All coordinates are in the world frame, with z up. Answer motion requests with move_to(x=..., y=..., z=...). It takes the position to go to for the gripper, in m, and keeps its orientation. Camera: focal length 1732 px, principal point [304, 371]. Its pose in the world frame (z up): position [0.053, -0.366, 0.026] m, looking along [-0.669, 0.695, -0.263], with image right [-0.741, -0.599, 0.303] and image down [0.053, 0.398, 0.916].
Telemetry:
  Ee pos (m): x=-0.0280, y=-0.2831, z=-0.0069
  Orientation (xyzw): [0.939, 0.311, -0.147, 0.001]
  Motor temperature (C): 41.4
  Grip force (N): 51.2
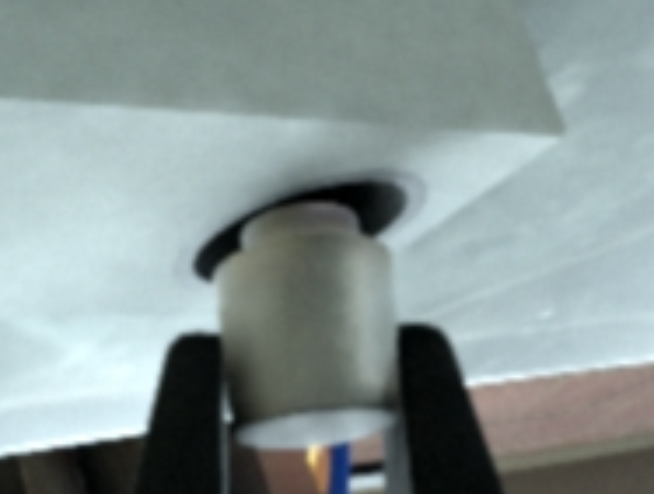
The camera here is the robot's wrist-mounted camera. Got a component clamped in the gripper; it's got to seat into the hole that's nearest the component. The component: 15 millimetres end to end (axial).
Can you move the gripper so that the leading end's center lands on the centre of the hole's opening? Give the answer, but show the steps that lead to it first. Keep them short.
Now at x=-0.0280, y=-0.2831, z=-0.0069
Move by x=-0.0045, y=0.0047, z=-0.0013
x: -0.0280 - 0.0045 = -0.0325
y: -0.2831 + 0.0047 = -0.2784
z: -0.0069 - 0.0013 = -0.0082
=> move_to(x=-0.0325, y=-0.2784, z=-0.0082)

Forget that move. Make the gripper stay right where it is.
move_to(x=-0.0280, y=-0.2831, z=-0.0069)
